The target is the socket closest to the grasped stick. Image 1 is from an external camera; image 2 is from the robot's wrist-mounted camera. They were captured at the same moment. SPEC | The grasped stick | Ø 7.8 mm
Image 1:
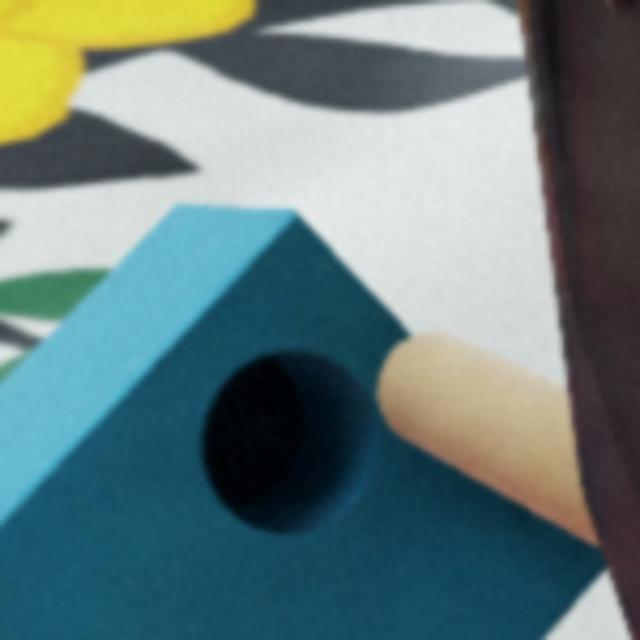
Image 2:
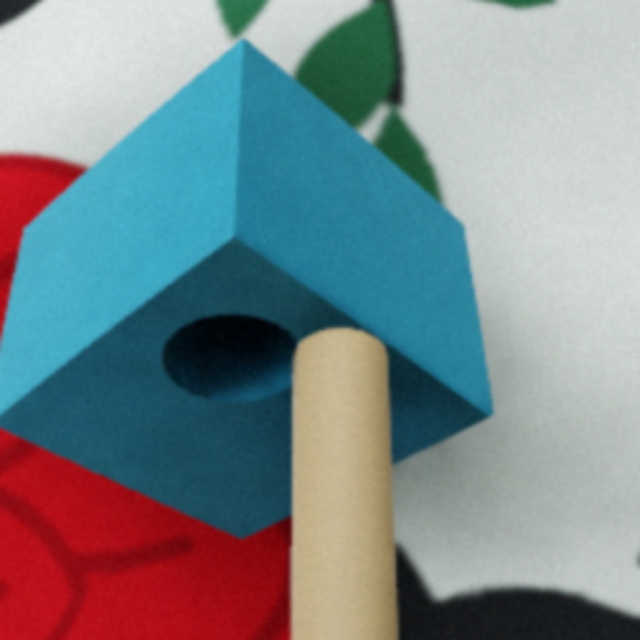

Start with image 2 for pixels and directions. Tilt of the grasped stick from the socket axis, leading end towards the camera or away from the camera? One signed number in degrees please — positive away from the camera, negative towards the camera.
-6

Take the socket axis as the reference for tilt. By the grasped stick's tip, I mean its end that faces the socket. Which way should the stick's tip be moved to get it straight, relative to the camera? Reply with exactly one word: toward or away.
away

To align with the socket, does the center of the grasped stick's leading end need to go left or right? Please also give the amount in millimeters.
9.1 mm left

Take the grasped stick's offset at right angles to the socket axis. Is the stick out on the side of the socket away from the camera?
No

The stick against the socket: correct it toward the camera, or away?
away

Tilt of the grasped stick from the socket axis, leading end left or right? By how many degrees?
2° right

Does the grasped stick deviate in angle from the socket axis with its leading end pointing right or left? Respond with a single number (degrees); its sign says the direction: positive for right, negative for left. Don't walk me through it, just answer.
2
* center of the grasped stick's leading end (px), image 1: (429, 386)
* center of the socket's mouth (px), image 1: (291, 443)
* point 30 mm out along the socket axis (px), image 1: (469, 489)
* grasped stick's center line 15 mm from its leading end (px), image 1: (513, 429)
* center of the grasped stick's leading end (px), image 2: (340, 350)
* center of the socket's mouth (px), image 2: (232, 360)
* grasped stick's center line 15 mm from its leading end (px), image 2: (342, 516)
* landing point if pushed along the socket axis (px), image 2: (339, 333)
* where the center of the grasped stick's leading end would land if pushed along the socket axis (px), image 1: (418, 384)
